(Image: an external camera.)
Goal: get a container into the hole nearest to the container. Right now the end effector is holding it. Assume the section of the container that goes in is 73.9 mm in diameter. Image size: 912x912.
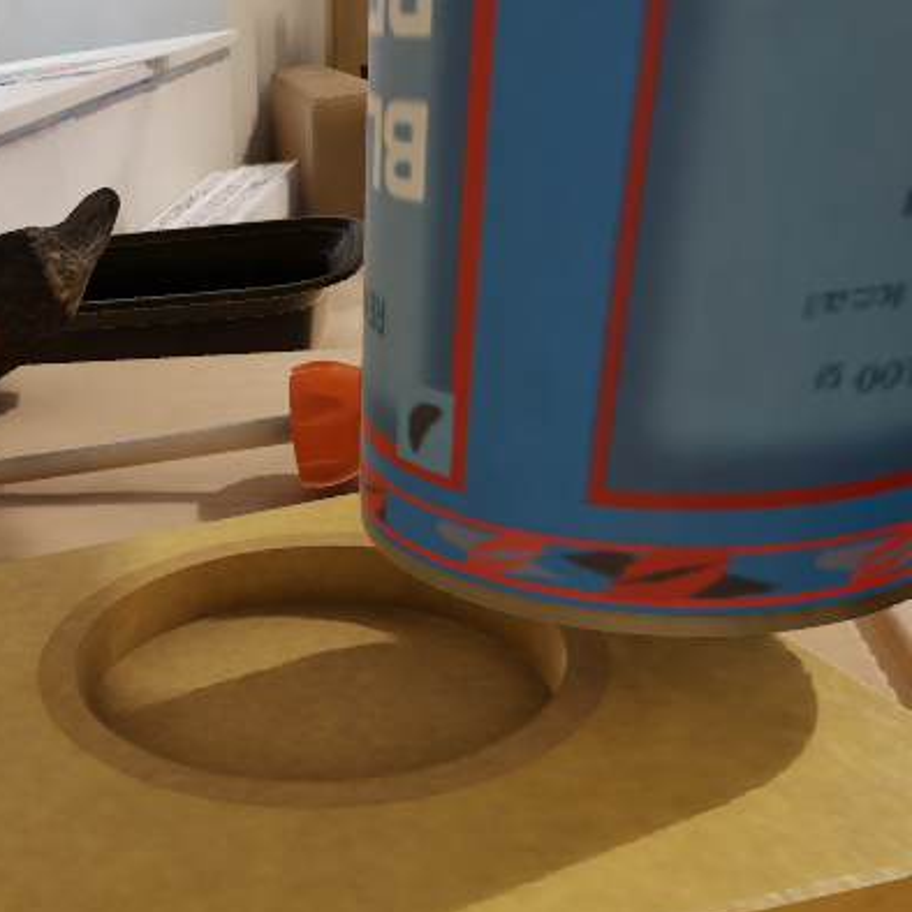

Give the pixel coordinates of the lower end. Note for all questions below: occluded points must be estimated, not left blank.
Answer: (633, 509)

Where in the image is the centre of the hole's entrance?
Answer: (307, 644)

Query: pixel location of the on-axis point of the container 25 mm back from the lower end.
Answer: (658, 331)

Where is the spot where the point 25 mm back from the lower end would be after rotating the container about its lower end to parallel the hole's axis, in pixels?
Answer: (653, 330)

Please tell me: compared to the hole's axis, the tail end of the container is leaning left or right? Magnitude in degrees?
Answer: 1 degree right

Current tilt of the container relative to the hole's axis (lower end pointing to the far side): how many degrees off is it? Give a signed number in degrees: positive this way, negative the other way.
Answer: 0

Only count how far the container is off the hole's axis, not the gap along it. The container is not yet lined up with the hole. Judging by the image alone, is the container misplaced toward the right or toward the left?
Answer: Toward the right

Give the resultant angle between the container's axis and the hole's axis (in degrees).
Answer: 1
